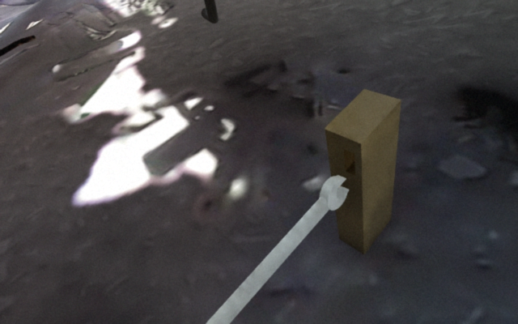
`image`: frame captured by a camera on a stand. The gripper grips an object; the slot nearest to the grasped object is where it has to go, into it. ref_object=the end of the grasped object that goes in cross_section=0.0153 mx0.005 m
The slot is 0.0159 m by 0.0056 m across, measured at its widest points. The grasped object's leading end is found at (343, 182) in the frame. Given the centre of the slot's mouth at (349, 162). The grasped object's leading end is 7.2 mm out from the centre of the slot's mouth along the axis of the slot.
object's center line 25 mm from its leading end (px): (310, 219)
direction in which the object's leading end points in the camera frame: [0.68, -0.63, 0.37]
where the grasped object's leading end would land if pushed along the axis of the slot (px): (352, 172)
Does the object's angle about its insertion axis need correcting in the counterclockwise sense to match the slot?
No.
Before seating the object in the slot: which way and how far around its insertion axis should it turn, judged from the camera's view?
clockwise 8.0°
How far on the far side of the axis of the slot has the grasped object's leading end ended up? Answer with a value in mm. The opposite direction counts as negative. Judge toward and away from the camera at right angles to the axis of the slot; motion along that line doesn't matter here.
+5.0
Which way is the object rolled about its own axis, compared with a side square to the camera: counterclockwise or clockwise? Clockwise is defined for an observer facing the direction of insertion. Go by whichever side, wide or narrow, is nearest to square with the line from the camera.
counterclockwise
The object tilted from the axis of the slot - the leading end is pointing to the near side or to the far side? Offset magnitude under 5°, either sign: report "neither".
neither
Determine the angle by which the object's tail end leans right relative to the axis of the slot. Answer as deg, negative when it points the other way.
-0.3
